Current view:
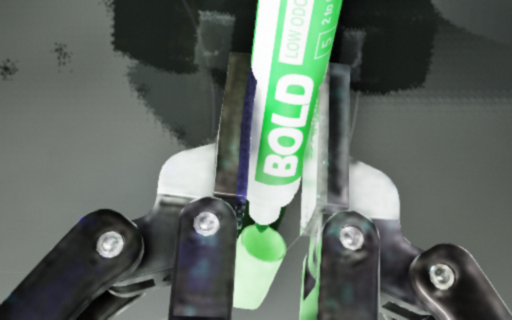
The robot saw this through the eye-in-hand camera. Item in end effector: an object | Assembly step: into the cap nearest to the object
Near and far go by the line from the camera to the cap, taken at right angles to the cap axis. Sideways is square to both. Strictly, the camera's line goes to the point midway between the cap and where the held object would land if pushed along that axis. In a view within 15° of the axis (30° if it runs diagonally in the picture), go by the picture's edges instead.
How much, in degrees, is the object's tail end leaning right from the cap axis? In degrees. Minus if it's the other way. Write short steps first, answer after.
Leading end at (260, 230)
50 mm back along its center line: (282, 105)
If it were straight, that would be at (324, 106)
The difference has a component of 37.7 px left
At about 3.94 px/mm, that's 37.7 / 3.94 = 9.6 mm
Its tail end leans asin(9.6 / 50) = 11° that way, so its leading end points right
Final answer: -11
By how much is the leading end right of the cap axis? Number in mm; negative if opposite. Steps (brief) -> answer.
Leading end at (260, 230), cap at (263, 243)
Gap along the axis ≈ 3.1 mm
Pushed straight in, it lands at (257, 237)
Its miss has a component of 7.8 px left
Scale that way ≈ 3.21 px/mm
Offset = 7.8 / 3.21 = 2.4 mm
Final answer: -2.4
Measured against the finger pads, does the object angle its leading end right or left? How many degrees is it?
0 degrees
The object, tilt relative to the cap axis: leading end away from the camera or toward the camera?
Away
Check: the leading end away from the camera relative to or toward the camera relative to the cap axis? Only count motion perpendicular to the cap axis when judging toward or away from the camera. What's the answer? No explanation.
Away
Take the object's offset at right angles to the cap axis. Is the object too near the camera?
No
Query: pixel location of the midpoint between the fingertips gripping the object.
(284, 81)
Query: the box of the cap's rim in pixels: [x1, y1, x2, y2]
[242, 226, 284, 260]
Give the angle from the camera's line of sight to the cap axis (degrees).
45 degrees
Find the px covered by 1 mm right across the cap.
3.2
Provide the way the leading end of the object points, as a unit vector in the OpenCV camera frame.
[-0.10, 0.71, 0.69]
